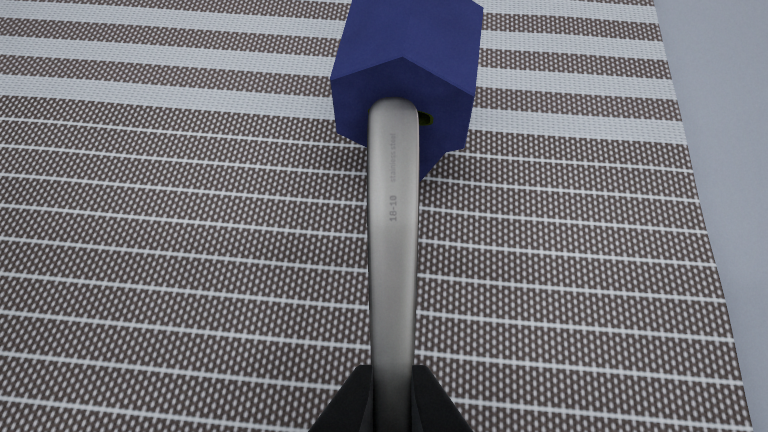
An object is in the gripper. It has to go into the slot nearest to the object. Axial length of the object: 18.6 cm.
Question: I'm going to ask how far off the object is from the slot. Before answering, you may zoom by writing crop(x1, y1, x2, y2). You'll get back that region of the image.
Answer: crop(280, 70, 570, 360)
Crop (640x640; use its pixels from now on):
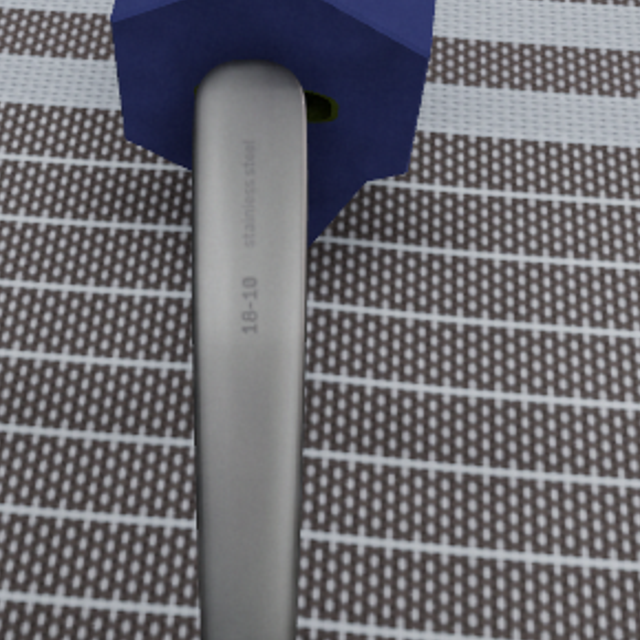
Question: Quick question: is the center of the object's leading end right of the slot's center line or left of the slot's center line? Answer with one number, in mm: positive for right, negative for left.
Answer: -2.8
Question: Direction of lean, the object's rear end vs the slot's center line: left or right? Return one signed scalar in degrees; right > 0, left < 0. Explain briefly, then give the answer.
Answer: Leading end at (250, 61)
50 mm back along its center line: (248, 457)
If it were straight, that would be at (176, 432)
The difference has a component of 76.4 px right
At about 9.93 px/mm, that's 76.4 / 9.93 = 7.7 mm
Its rear end leans asin(7.7 / 50) = 9° that way, so its leading end points left
Answer: 9
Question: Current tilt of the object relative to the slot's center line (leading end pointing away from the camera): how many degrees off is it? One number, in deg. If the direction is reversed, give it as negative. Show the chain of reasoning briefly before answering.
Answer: If it were straight, the object would be seen about 47° from end-on
It's seen about 52° from end-on
Its rear end leans 52 - 47 = 5° farther from the camera, so its leading end points closer to the camera
Answer: -5
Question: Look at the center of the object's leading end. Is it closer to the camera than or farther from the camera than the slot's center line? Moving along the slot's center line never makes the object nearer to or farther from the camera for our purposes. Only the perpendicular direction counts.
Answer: Closer
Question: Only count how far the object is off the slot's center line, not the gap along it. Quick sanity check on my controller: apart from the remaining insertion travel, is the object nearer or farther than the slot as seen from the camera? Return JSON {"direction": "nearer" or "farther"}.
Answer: {"direction": "nearer"}
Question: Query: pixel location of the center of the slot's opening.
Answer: (265, 102)
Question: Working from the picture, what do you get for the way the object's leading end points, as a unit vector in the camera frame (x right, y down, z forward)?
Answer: [0.01, -0.90, 0.43]
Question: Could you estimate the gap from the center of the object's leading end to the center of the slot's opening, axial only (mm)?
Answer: 0.2
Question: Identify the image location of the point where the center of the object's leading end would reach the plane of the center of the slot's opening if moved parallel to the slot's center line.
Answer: (250, 60)
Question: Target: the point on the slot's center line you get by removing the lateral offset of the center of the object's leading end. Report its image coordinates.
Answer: (265, 103)
